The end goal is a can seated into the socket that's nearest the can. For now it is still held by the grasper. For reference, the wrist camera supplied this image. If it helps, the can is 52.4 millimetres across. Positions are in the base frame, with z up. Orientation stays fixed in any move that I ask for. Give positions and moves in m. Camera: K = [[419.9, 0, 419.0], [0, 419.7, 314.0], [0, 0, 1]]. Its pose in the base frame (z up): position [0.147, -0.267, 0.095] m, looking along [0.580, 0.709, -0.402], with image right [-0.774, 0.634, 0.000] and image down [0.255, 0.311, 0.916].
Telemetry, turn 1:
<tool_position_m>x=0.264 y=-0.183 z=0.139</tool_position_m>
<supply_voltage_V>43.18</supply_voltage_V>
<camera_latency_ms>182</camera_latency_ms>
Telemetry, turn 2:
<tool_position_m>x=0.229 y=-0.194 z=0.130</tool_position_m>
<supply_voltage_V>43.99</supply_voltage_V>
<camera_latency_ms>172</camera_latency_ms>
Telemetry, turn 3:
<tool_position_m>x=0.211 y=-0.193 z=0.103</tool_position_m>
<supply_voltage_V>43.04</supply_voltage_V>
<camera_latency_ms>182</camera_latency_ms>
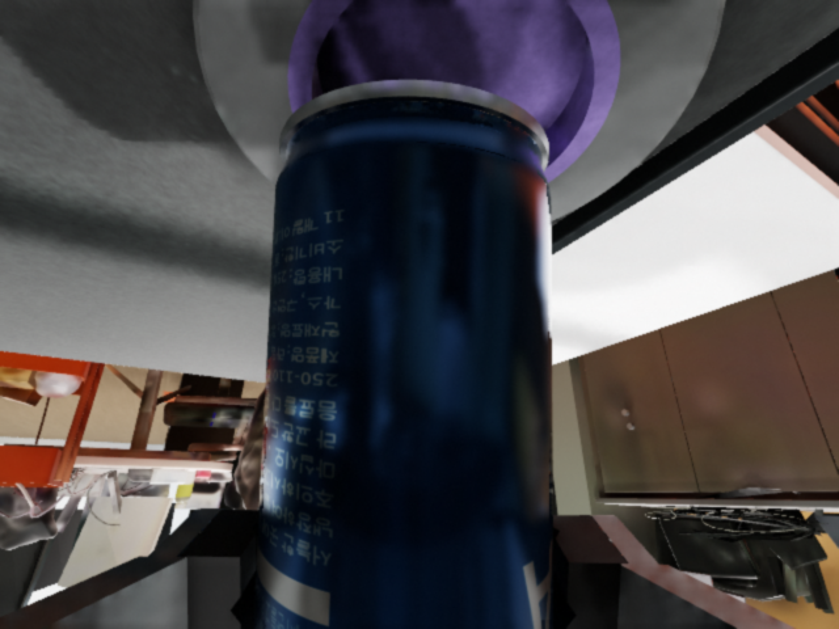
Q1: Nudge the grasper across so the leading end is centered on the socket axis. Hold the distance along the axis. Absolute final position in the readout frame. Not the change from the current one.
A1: x=0.205 y=-0.189 z=0.103

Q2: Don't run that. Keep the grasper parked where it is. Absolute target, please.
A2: x=0.211 y=-0.193 z=0.103
